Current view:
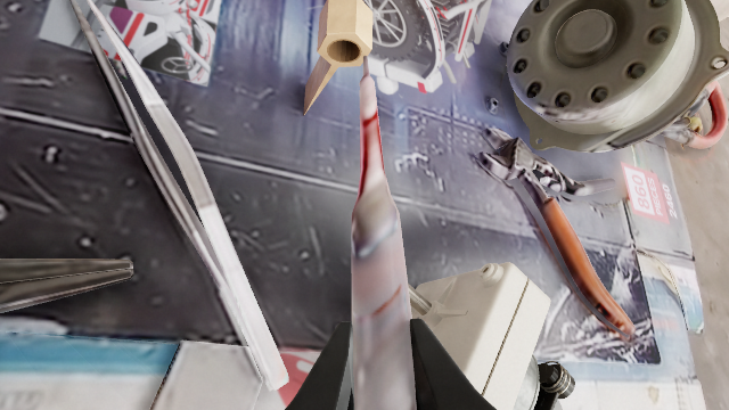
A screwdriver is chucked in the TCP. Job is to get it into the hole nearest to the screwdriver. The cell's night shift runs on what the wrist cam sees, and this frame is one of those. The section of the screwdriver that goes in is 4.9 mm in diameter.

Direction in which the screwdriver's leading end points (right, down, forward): [-0.05, -0.90, 0.43]
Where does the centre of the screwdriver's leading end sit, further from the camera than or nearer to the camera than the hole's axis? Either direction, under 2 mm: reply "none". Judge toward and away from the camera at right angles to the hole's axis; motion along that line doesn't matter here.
none
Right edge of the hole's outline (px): (359, 52)
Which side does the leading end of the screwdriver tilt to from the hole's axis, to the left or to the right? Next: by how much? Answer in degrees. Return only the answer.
4° left
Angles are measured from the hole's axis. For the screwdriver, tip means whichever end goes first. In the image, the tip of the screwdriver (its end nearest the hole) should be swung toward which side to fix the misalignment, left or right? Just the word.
right
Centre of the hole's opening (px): (344, 51)
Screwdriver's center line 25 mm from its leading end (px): (369, 117)
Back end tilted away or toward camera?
toward
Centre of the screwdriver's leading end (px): (365, 56)
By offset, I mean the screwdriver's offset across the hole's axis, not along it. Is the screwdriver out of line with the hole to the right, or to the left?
right
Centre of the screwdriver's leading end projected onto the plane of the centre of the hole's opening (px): (365, 51)
